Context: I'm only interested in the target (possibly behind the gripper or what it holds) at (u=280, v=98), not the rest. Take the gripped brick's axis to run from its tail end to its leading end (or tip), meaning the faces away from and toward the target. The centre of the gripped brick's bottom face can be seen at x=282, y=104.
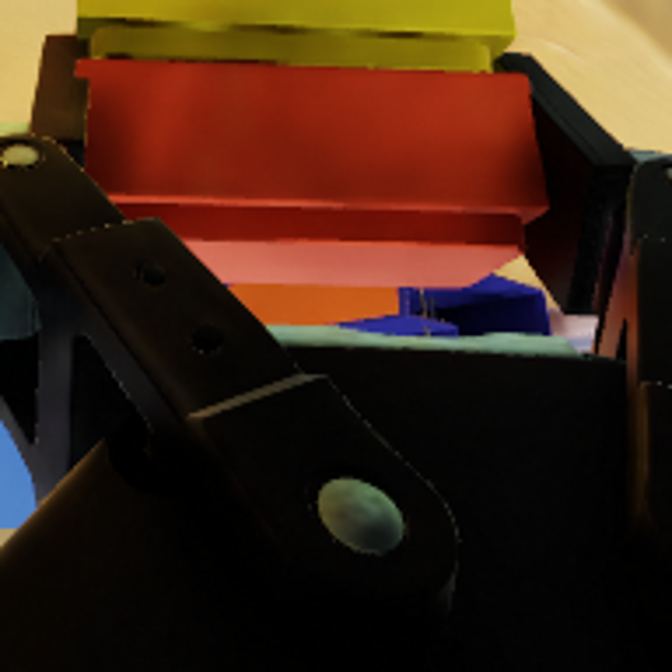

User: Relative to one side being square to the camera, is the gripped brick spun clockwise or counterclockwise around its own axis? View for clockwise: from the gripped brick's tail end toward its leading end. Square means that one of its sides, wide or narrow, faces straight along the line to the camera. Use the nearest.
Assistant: Clockwise
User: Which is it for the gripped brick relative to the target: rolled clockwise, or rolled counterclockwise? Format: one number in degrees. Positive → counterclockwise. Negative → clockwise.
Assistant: 0
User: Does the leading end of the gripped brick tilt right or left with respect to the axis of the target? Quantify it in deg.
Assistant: Left, 1 degree
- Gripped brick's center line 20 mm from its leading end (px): x=292, y=237
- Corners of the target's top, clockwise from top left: x=90, y=54, x=502, y=73, x=442, y=137, x=86, y=120
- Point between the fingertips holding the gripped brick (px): x=272, y=84
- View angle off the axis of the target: 69 degrees
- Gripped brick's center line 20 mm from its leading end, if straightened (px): x=290, y=236
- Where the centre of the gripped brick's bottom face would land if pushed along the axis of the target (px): x=282, y=98
